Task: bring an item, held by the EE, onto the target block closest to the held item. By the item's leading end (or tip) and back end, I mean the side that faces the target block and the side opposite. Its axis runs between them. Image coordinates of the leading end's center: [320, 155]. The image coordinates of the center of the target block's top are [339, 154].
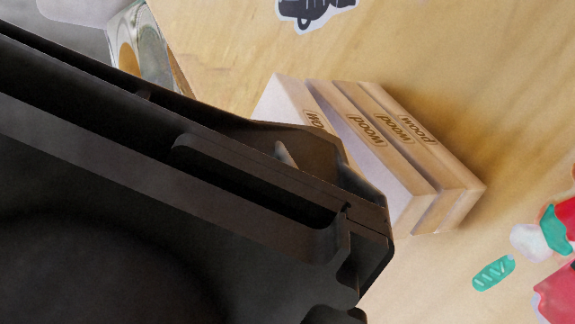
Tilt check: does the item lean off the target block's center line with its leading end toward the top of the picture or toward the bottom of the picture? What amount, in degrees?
down, 10 degrees
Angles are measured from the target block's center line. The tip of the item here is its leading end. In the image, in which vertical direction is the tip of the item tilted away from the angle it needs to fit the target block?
Down
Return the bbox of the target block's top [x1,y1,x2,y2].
[282, 75, 415, 245]
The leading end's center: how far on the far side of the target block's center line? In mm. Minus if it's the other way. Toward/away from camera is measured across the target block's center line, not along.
+0.1
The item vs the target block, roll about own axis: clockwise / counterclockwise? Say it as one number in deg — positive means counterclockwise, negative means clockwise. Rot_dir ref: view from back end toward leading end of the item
0
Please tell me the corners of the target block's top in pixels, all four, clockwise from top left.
[305, 75], [415, 194], [380, 245], [282, 123]
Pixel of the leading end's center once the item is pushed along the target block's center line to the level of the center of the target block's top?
[339, 155]
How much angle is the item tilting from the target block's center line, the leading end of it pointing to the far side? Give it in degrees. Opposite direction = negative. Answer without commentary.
-6
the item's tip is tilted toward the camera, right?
yes
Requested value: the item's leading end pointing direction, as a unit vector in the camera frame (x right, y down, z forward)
[0.84, 0.17, 0.52]
